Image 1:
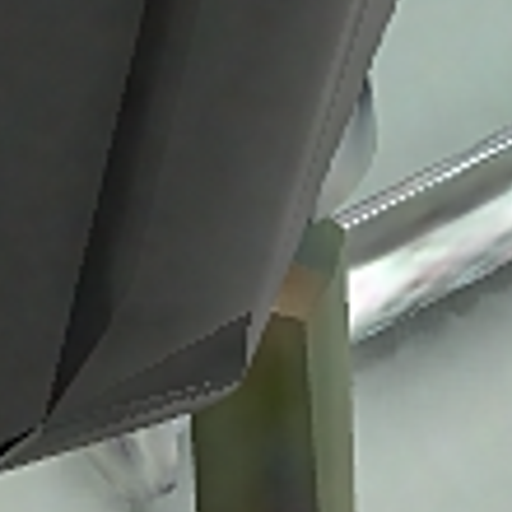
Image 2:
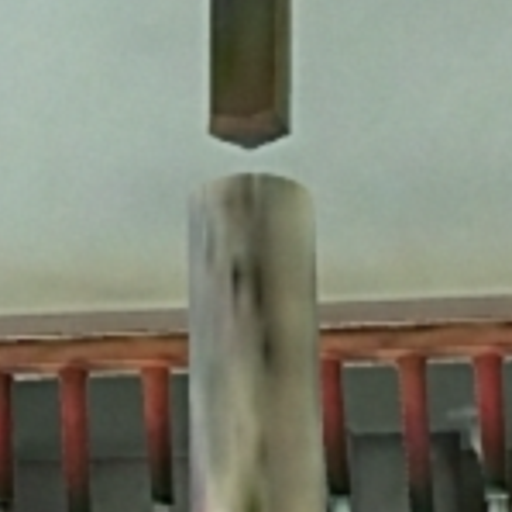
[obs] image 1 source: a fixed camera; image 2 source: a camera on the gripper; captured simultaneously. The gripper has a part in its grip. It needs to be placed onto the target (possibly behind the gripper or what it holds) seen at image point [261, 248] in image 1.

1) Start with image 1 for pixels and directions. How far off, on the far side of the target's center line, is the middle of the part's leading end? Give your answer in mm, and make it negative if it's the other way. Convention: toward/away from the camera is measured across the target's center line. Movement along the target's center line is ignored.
-0.5
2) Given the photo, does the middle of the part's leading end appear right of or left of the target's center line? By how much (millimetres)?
0.2 mm left
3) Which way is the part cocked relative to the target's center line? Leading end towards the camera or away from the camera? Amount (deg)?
6° away
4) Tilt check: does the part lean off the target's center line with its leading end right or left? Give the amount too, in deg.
4° right
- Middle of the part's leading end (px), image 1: [247, 141]
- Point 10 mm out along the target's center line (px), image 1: [247, 92]
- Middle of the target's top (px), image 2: [250, 134]
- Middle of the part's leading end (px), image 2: [250, 204]
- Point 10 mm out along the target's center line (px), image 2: [252, 232]
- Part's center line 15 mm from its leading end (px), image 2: [254, 349]
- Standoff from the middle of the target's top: 7.4 mm
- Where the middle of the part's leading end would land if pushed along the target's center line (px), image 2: [248, 131]
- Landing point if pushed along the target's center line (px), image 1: [258, 256]
